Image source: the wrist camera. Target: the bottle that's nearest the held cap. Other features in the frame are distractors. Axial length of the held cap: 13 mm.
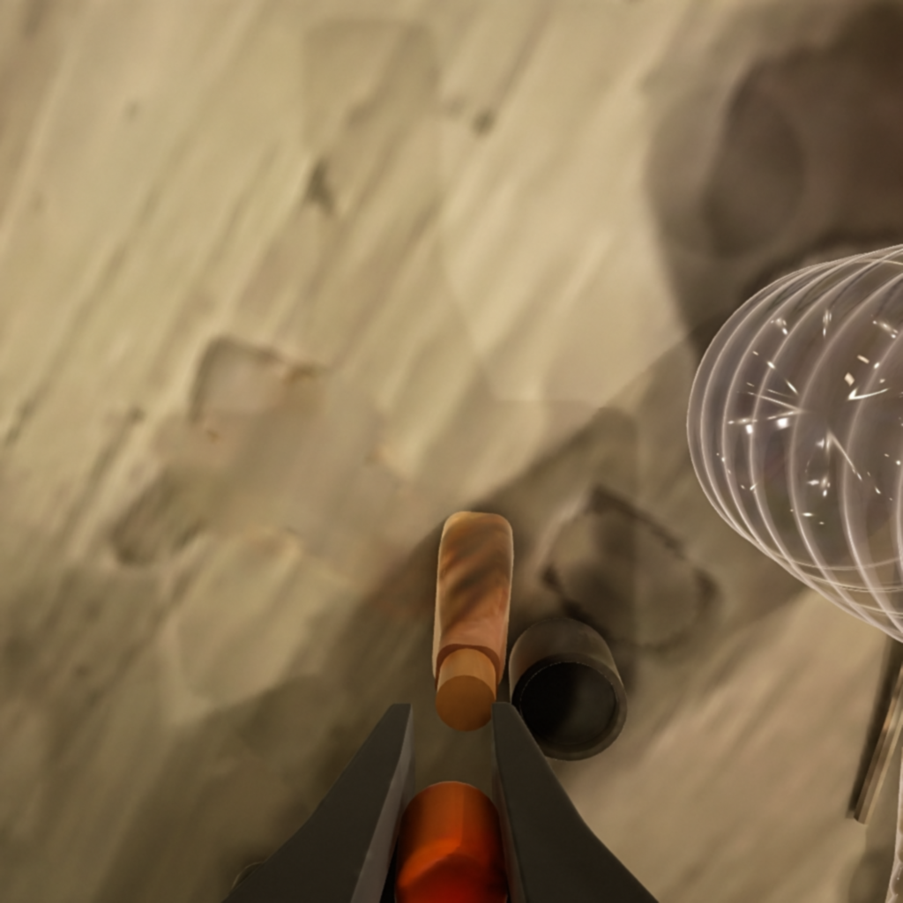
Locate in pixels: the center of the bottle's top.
(465, 703)

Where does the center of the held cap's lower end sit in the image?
(450, 827)

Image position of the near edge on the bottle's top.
(467, 675)

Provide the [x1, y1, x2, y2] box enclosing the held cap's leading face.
[399, 776, 502, 877]

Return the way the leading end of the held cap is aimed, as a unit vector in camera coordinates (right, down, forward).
[0.00, -0.04, 1.00]

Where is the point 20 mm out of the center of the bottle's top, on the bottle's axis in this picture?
(459, 784)

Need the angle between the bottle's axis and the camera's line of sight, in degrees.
29 degrees

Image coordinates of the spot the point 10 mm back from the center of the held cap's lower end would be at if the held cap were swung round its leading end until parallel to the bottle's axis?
(445, 889)

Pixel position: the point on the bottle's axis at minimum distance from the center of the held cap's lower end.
(458, 796)

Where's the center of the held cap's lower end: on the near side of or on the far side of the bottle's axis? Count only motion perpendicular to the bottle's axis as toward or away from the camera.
far side

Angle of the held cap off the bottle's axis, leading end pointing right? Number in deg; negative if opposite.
-3

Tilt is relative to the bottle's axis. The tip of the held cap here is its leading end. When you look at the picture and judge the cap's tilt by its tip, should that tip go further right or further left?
The tip should go further right.

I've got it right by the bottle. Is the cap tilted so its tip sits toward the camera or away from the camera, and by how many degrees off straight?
Tip away from the camera, 7°

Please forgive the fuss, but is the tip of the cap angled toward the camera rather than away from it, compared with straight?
No
